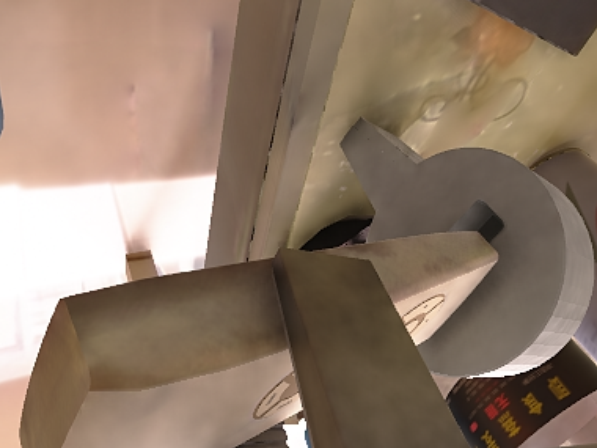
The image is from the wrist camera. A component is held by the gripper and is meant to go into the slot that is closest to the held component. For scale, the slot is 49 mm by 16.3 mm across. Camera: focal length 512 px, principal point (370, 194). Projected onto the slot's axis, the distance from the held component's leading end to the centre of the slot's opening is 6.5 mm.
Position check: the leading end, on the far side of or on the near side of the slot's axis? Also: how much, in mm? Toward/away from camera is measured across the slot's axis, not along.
Near side, 8.3 mm
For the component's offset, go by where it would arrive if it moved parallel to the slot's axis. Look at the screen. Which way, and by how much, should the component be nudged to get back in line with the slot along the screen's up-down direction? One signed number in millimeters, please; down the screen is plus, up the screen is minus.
-10.7 mm
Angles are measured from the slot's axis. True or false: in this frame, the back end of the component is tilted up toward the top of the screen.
False
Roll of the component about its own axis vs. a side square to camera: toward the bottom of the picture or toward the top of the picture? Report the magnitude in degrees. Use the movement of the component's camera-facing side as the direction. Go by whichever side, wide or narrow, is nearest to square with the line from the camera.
Up, 25°
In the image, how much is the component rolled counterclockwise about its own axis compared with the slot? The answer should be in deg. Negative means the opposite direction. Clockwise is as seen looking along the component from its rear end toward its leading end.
-2
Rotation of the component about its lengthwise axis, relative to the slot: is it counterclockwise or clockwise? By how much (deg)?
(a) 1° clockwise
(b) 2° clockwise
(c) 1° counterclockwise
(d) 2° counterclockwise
b
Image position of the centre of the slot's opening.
(449, 256)
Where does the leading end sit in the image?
(452, 286)
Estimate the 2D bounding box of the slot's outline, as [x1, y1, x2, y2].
[399, 196, 506, 314]
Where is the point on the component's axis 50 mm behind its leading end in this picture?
(361, 318)
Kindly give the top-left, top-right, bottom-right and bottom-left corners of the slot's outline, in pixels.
(479, 196), (506, 224), (420, 314), (399, 283)
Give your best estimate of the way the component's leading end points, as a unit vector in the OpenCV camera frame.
[0.66, -0.05, 0.75]
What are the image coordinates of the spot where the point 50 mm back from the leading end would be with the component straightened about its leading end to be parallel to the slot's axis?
(366, 267)
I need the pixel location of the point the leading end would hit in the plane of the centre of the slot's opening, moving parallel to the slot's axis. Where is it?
(461, 288)
